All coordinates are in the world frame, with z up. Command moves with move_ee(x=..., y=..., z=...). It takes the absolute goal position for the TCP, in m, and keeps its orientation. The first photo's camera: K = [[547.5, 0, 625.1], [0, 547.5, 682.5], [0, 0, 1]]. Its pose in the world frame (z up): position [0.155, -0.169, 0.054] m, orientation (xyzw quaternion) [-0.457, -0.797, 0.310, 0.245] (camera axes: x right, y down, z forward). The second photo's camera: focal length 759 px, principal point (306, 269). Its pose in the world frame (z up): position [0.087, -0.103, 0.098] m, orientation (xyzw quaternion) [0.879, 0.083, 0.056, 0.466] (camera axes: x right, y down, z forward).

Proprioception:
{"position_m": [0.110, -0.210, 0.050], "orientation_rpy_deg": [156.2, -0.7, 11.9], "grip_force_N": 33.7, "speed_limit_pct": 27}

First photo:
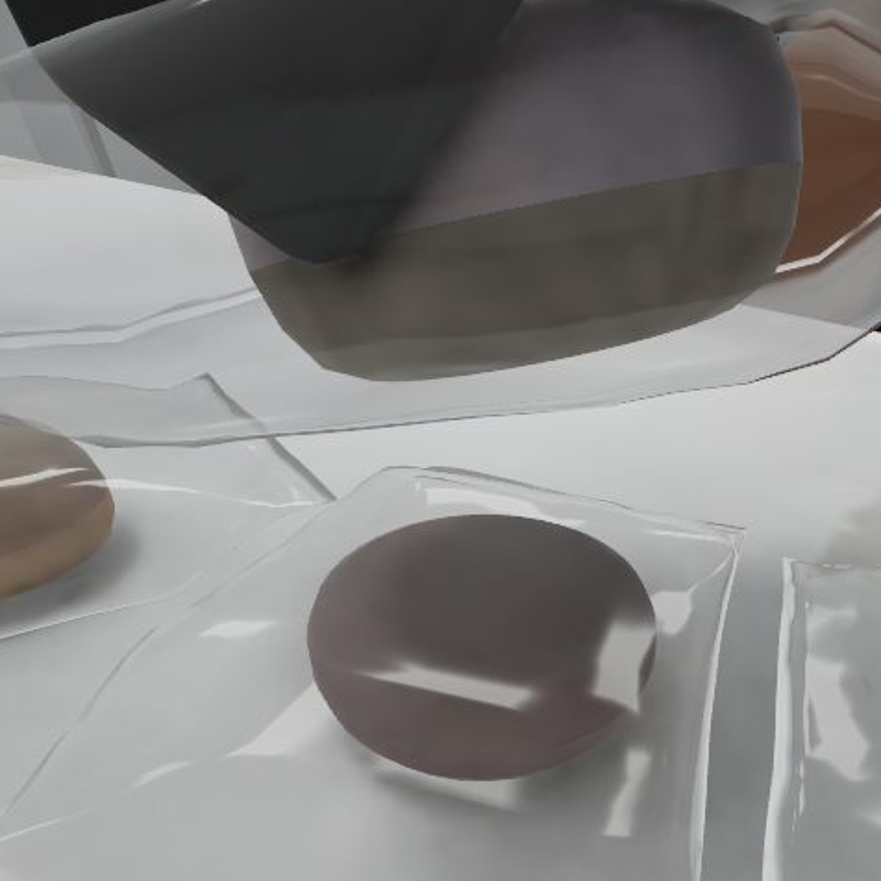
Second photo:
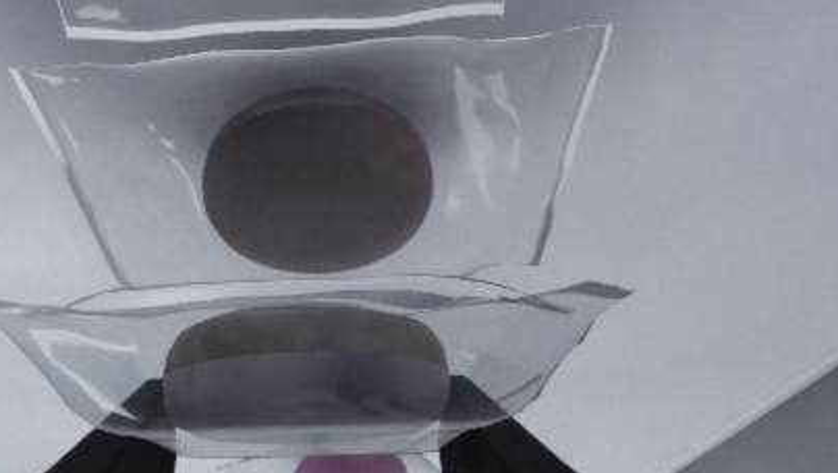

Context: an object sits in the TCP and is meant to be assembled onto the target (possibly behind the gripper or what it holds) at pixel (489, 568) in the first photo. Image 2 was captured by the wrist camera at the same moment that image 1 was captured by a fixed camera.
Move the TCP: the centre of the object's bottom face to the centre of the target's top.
move_ee(x=0.114, y=-0.215, z=0.028)
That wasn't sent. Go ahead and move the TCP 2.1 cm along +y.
move_ee(x=0.110, y=-0.189, z=0.050)
